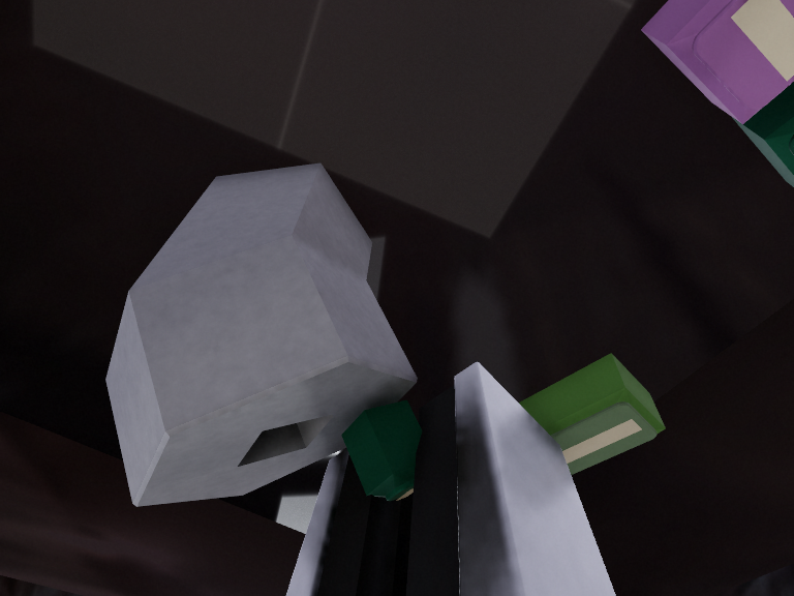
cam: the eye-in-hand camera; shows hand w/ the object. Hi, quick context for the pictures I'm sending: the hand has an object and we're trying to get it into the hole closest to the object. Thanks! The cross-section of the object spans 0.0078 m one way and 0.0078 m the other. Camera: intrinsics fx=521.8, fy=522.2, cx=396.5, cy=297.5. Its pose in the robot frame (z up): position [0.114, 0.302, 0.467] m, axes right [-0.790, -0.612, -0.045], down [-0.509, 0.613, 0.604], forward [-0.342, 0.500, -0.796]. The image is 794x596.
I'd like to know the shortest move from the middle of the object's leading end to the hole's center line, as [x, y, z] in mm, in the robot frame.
[9.6, 5.7, 7.1]
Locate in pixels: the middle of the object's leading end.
[374, 417]
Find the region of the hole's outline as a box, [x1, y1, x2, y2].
[236, 413, 335, 467]
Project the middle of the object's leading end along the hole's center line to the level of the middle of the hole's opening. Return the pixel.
[370, 410]
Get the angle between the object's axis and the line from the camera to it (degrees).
74 degrees
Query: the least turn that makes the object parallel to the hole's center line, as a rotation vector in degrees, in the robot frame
[0, 0, 0]
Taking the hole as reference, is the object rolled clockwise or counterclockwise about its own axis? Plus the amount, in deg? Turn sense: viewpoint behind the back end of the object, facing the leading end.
0 degrees
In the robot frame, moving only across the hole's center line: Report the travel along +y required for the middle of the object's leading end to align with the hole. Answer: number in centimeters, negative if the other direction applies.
0.6
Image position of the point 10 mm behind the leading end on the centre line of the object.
[402, 480]
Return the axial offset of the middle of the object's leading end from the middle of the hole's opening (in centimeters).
0.1 cm
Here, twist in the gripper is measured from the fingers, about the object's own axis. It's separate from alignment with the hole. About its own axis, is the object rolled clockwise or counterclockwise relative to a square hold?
counterclockwise
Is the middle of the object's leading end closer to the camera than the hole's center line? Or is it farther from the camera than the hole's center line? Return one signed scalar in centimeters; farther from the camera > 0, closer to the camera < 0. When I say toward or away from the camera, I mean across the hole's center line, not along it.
0.4
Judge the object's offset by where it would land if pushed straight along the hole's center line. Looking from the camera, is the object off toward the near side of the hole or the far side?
Far side
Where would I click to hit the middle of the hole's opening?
[286, 440]
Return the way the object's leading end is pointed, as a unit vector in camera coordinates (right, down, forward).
[-0.42, -0.79, 0.44]
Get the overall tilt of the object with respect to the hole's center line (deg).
1 degree
